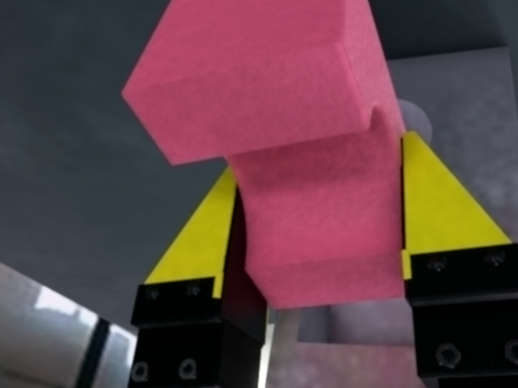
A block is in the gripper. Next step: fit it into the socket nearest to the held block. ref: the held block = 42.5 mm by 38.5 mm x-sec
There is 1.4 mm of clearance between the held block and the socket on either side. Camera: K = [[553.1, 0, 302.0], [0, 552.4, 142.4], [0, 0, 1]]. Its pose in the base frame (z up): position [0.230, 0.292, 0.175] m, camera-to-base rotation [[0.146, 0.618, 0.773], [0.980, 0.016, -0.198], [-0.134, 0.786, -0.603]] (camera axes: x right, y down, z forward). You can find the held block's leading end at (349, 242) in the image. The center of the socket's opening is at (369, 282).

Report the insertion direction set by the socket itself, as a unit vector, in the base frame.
[0.99, 0.14, 0.00]
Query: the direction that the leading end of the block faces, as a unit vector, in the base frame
[0.97, 0.21, 0.13]
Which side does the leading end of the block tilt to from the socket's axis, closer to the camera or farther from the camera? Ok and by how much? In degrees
Closer, 8 degrees
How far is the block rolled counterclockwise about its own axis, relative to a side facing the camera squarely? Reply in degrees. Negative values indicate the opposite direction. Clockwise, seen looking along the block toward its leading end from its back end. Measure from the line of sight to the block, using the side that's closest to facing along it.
-22
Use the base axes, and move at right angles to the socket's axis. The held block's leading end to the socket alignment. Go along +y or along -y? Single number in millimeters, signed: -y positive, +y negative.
0.9
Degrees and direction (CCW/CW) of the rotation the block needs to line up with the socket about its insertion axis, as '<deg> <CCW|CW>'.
5 CW
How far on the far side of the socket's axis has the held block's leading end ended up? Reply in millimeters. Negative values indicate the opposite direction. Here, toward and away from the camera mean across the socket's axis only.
-2.8
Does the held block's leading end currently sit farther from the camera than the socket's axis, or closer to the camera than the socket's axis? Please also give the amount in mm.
Closer, 2.8 mm
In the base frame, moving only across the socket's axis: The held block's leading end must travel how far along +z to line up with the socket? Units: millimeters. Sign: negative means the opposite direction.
-2.7
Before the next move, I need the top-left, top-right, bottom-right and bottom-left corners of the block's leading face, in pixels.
(288, 201), (420, 180), (429, 295), (271, 309)
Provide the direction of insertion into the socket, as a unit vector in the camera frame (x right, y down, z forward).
[0.29, 0.61, 0.74]
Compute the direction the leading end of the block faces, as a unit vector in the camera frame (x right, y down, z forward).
[0.33, 0.70, 0.63]
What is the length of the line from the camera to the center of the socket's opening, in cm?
19.1 cm
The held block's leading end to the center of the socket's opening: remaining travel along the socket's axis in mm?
32.9 mm
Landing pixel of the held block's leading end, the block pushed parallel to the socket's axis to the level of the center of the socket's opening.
(371, 290)
